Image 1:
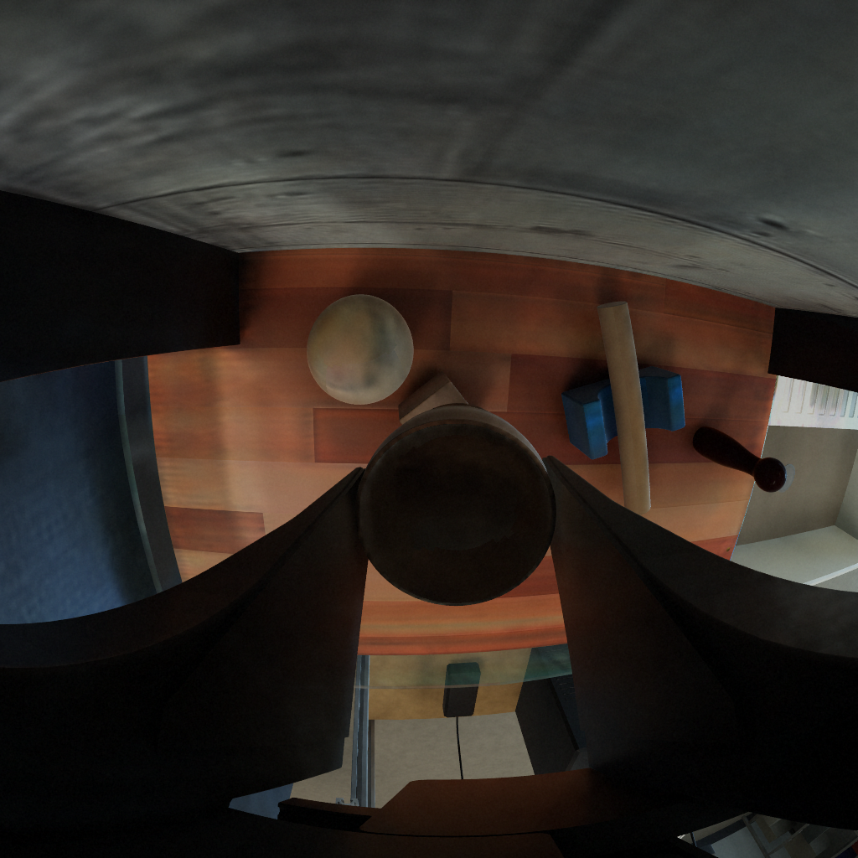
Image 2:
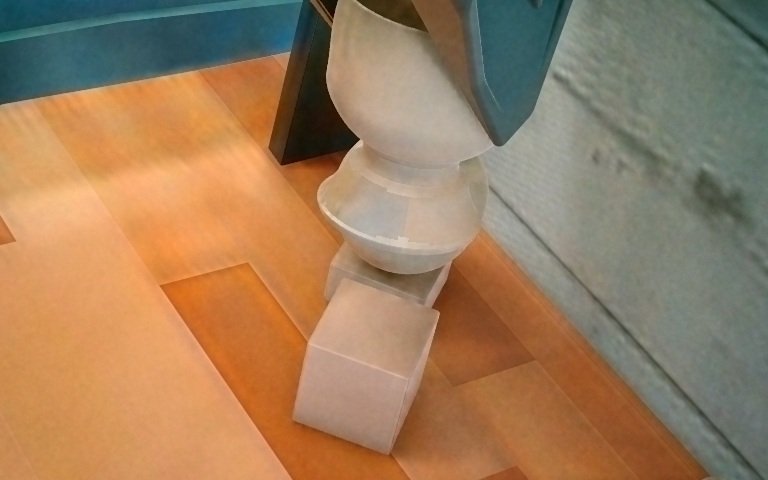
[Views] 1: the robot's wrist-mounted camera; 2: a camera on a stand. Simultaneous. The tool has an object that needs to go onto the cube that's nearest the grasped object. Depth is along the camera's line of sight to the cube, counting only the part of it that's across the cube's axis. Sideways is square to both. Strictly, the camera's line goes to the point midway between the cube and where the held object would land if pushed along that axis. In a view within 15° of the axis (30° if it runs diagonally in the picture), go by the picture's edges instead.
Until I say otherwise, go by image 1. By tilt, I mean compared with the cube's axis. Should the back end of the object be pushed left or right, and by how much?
Right, 6°
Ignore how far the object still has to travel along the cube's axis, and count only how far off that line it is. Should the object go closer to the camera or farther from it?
Closer
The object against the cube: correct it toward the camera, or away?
toward the camera
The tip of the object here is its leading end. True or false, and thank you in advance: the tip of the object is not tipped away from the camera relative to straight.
False
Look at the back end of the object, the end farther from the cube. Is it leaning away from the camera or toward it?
Toward it
